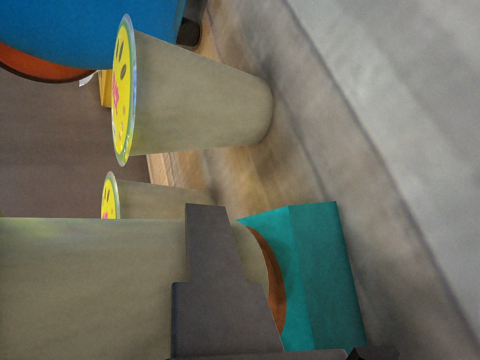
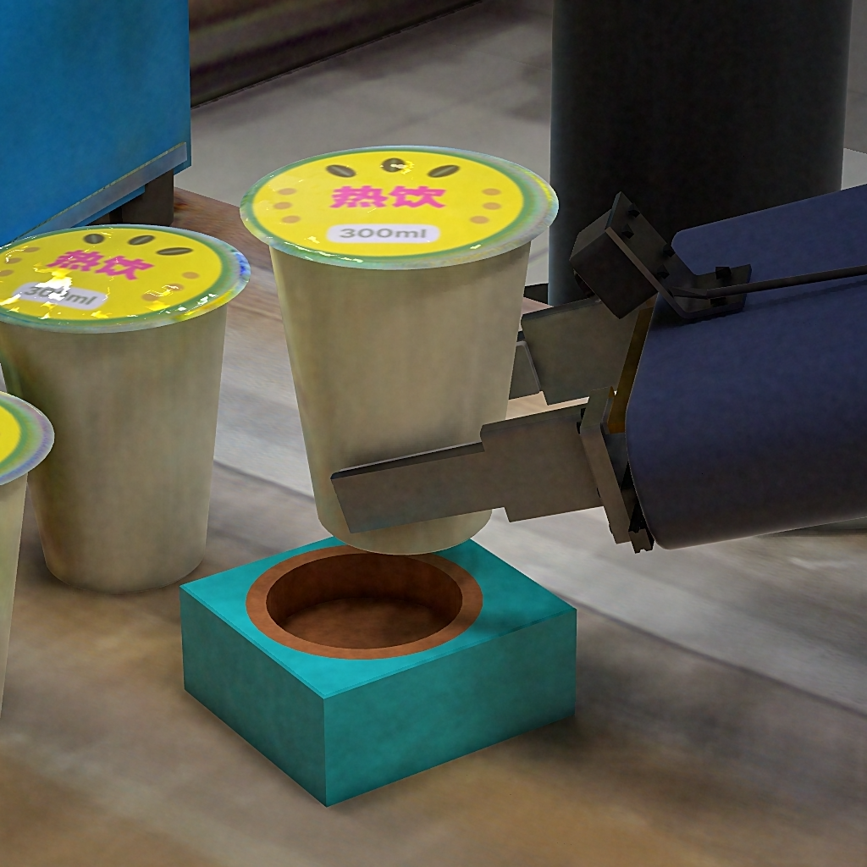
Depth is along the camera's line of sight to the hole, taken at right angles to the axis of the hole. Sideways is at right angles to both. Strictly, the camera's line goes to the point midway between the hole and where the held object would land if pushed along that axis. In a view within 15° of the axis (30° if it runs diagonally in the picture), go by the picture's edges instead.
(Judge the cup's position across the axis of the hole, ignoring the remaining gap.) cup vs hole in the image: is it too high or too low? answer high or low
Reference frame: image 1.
high
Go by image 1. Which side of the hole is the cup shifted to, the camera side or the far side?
The camera side, 24.7 mm.
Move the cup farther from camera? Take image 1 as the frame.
Yes
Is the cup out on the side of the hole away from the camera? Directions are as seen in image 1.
No
